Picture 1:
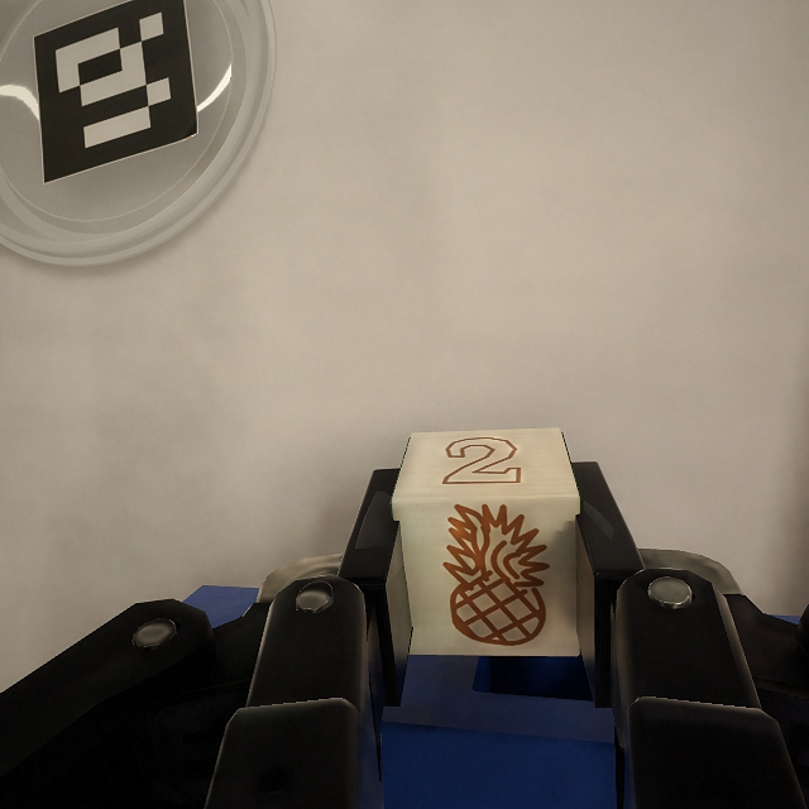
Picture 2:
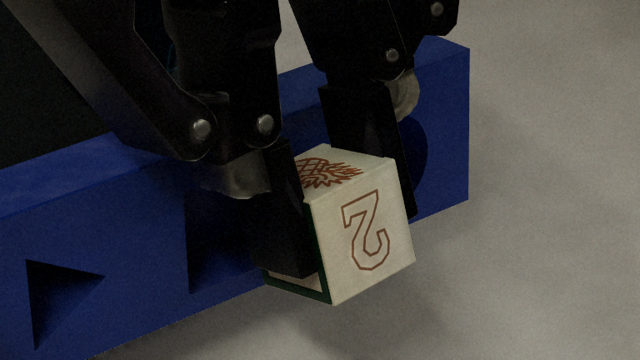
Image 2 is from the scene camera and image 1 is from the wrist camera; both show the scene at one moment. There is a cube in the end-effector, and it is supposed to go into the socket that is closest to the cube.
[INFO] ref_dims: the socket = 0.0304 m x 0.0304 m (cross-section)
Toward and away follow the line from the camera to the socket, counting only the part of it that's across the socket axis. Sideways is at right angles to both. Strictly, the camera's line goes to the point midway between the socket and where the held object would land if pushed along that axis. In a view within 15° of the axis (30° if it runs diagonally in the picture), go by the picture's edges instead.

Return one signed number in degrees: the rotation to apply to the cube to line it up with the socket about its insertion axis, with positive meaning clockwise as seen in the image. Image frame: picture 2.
5.2

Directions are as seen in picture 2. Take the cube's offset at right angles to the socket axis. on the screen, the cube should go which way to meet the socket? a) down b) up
a

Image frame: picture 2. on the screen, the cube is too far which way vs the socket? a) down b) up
b

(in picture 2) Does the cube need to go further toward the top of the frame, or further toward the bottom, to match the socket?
Further toward the bottom

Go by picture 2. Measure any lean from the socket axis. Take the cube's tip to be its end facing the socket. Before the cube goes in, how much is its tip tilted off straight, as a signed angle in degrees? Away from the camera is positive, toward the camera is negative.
+6.6°

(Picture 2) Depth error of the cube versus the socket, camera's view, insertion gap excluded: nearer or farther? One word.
farther

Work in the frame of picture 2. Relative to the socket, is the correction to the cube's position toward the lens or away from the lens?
Toward the lens

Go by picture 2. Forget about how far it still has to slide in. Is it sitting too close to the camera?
No

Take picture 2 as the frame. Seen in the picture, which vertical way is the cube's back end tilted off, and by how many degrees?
Up, 7.8°
